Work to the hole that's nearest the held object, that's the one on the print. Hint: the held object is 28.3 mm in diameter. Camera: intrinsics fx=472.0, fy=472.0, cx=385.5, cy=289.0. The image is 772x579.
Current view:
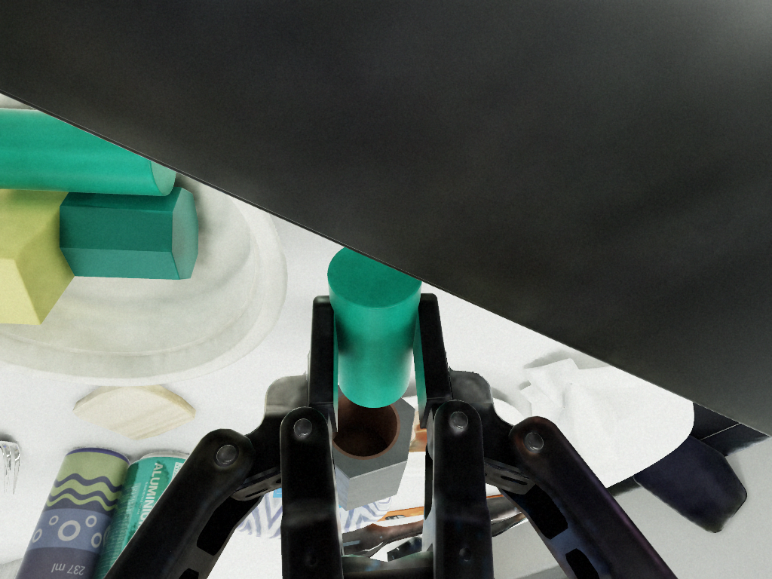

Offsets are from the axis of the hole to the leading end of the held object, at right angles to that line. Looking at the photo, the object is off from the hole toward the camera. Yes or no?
No
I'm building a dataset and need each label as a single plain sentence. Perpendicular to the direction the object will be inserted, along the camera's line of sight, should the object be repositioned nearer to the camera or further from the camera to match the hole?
It should be repositioned nearer to the camera.
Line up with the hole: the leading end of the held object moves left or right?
Left
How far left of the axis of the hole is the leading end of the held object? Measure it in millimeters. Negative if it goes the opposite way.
-1.6
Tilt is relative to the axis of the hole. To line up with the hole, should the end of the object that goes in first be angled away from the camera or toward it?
toward
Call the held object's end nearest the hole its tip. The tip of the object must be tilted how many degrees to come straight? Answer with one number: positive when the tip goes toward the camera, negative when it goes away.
+2°
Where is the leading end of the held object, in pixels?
x=373, y=375
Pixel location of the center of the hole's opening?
x=363, y=422
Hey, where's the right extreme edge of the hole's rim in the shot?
x=397, y=427
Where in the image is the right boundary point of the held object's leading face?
x=409, y=378
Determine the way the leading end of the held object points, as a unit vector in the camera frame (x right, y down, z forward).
[-0.03, 0.65, 0.76]
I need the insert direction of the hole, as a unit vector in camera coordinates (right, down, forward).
[-0.10, 0.67, 0.73]
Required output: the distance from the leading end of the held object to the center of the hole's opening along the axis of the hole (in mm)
36.0
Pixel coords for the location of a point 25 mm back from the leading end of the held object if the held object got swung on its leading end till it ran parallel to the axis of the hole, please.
x=379, y=336
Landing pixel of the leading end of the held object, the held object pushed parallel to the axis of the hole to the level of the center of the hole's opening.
x=367, y=418
